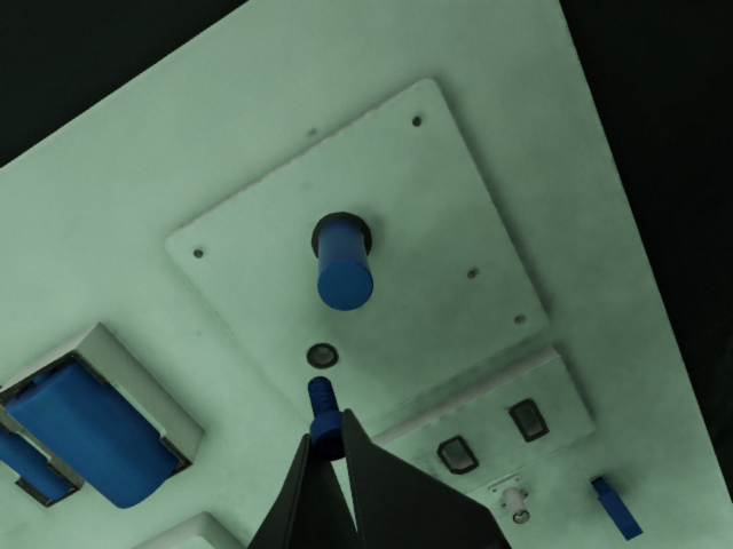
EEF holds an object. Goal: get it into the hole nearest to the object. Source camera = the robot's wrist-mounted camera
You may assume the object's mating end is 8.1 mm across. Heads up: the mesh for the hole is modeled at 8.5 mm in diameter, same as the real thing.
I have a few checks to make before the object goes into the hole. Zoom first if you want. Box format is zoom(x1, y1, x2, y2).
zoom(240, 310, 430, 500)
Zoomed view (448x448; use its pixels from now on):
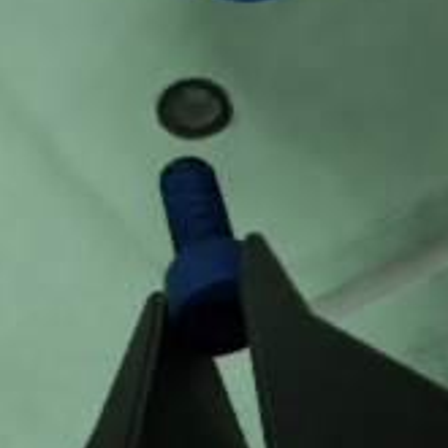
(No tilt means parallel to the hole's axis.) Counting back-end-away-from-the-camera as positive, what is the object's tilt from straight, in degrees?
2 degrees
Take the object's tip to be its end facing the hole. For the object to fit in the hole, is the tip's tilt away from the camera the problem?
No
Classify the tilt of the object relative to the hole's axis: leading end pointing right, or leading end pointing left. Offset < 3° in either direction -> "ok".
Left
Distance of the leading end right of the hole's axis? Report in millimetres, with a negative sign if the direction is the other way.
-1.1
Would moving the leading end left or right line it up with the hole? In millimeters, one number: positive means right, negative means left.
+1.1
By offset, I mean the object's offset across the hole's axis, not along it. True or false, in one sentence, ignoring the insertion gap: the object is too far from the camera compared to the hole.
False, it is not too far from the camera.
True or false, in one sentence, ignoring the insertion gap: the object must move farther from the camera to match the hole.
True, it must move farther from the camera.
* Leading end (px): [187, 178]
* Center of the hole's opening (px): [194, 109]
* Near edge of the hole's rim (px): [194, 87]
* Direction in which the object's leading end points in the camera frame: [-0.25, -0.41, 0.88]
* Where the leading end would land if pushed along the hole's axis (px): [188, 74]
